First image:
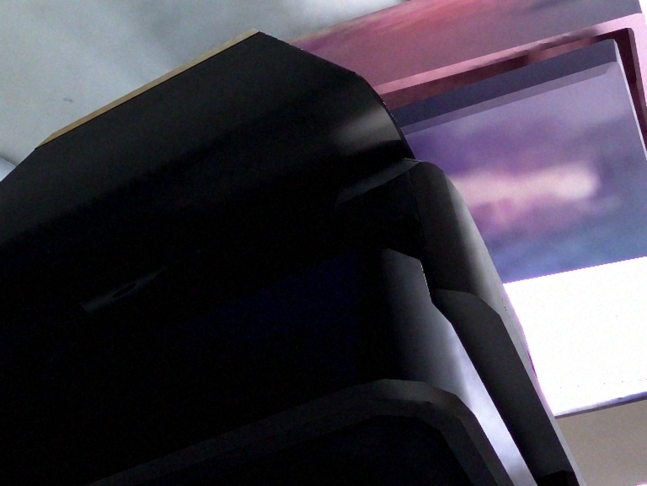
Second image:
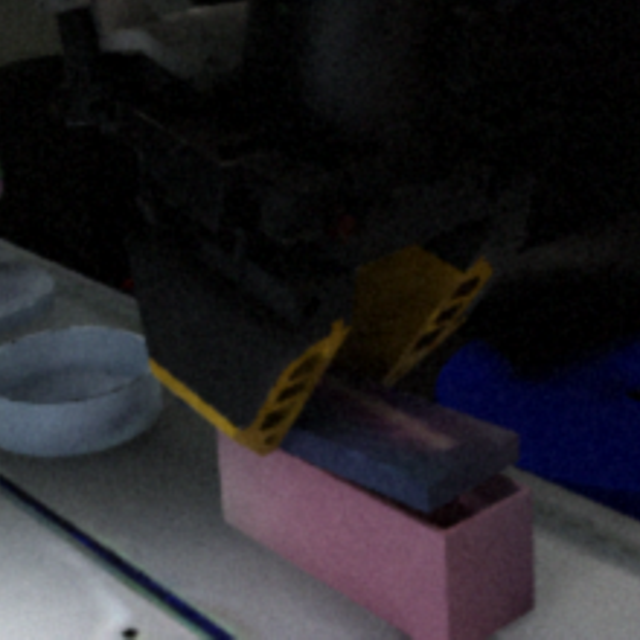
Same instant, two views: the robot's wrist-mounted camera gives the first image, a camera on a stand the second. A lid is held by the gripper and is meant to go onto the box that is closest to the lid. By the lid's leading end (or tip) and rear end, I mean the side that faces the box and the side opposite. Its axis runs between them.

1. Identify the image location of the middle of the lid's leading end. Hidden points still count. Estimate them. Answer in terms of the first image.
(366, 210)
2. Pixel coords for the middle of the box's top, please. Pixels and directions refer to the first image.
(386, 167)
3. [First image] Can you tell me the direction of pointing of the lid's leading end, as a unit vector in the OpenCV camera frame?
[0.22, -0.65, 0.73]
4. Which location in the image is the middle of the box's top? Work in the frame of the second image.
(363, 449)
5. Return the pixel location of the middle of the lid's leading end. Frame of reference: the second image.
(337, 429)
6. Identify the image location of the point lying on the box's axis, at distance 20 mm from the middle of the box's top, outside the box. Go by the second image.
(359, 382)
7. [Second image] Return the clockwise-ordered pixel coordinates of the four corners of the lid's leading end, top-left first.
(175, 403), (265, 363), (521, 459), (428, 514)
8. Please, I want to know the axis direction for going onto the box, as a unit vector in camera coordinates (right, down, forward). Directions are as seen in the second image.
[0.07, 0.97, 0.25]
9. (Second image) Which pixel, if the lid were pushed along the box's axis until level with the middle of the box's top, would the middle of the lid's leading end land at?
(338, 448)
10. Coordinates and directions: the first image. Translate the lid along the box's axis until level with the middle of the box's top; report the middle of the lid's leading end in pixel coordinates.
(371, 192)
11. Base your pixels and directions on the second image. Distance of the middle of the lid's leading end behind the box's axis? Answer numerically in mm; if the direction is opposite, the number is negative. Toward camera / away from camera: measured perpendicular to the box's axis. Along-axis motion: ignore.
1
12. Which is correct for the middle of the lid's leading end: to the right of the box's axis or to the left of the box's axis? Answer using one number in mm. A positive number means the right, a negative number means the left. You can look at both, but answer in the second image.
-7
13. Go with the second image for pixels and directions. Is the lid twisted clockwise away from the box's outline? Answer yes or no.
No
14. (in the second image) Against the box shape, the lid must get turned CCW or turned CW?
CW
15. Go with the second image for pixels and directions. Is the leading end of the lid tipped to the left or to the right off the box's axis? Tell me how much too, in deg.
Right, 1 deg
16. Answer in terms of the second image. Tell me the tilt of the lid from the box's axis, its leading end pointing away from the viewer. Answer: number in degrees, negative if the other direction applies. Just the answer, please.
-1
